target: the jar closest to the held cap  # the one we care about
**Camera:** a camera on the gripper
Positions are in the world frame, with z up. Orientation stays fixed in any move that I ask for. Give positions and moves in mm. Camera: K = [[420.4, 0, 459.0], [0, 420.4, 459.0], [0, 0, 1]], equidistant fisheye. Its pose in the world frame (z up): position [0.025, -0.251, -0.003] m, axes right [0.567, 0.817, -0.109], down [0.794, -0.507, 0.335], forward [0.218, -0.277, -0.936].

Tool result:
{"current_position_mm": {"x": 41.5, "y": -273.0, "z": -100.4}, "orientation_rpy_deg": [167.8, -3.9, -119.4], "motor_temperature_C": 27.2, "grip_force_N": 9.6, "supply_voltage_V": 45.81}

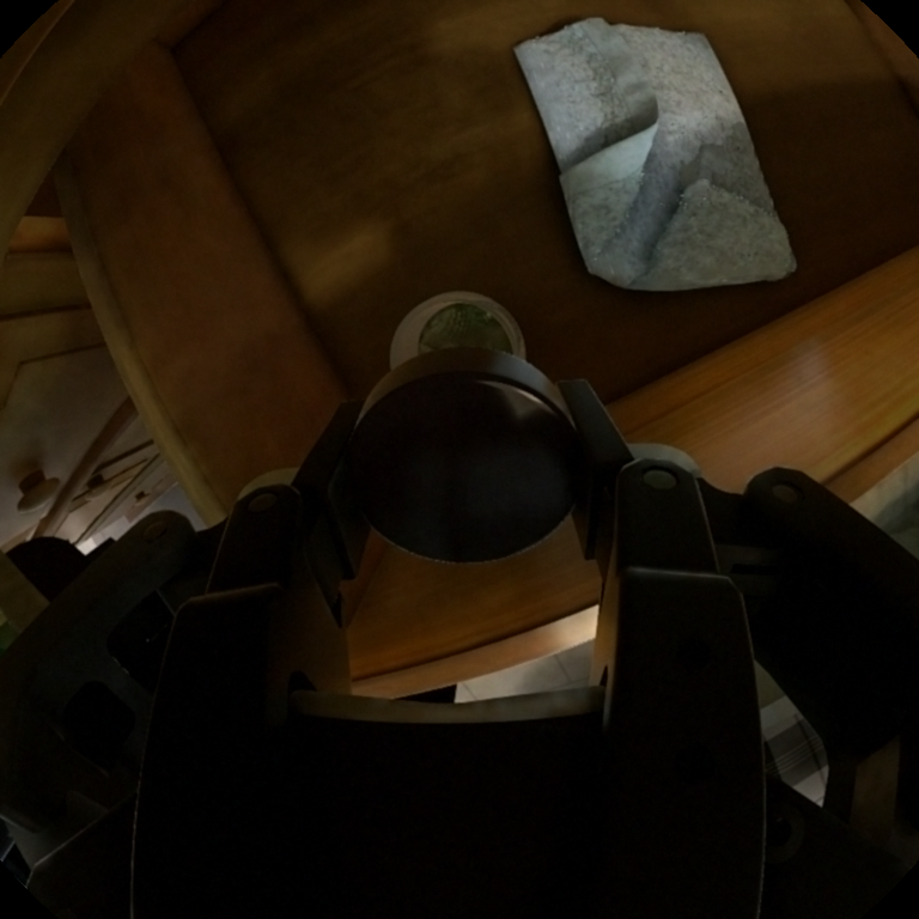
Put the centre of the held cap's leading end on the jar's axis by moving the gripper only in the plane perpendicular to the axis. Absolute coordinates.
{"x": 26.5, "y": -271.2, "z": -100.4}
